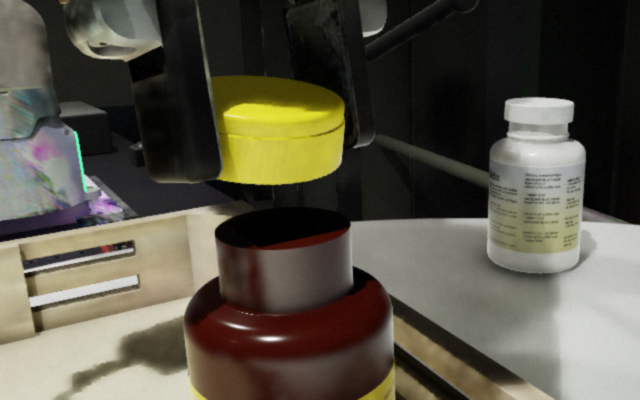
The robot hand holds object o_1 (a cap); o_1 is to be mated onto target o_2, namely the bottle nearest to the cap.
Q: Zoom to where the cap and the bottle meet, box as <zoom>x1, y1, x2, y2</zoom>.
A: <zoom>100, 0, 400, 300</zoom>
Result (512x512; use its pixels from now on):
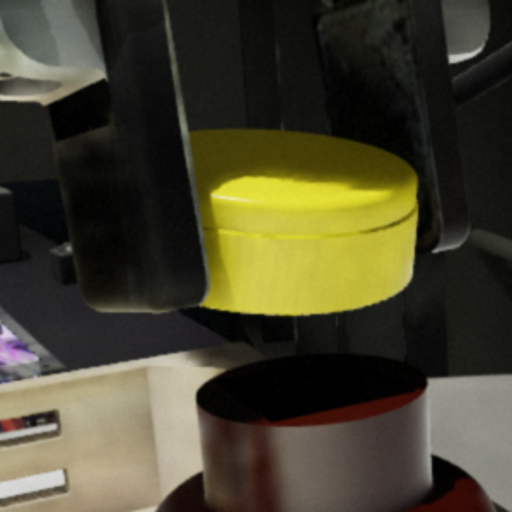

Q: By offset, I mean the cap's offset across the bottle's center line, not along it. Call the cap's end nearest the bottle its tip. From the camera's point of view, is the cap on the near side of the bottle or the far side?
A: The far side.

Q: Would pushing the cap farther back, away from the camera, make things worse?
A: Yes

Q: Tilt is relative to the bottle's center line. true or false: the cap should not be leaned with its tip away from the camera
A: true
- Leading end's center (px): [269, 261]
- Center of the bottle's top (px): [312, 386]
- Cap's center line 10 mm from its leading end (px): [272, 192]
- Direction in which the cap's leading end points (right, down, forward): [-0.08, 0.92, 0.39]
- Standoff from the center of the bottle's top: 17 mm
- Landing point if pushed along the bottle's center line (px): [278, 374]
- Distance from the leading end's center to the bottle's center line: 8 mm
